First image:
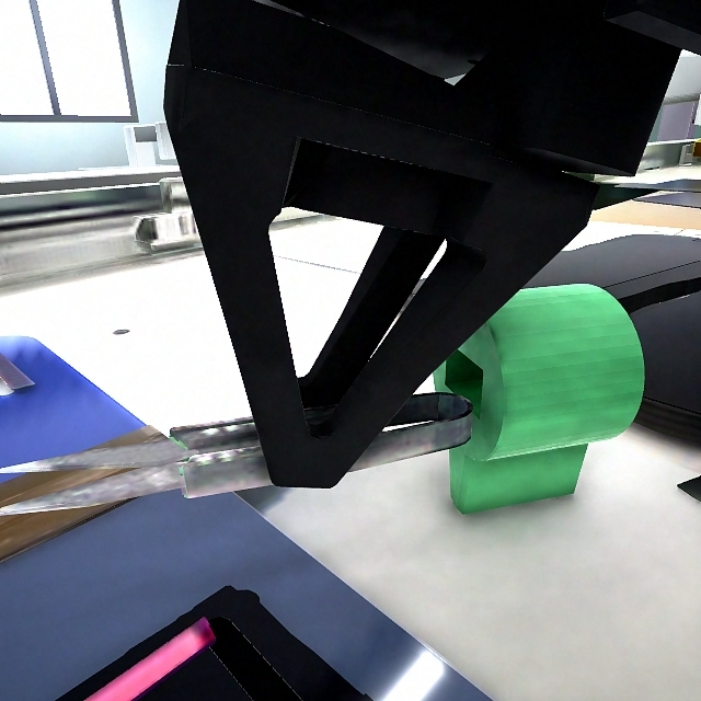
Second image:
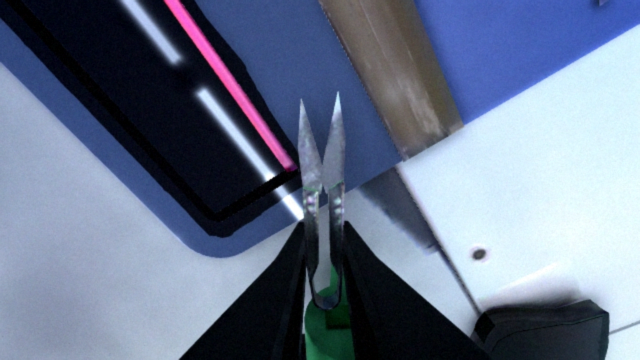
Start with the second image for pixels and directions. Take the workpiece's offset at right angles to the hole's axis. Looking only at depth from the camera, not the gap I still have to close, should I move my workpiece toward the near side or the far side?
Toward the near side.
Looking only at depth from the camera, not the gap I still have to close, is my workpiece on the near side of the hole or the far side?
It's on the far side.
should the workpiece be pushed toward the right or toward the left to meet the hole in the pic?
toward the right
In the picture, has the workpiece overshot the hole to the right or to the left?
It has overshot to the left.
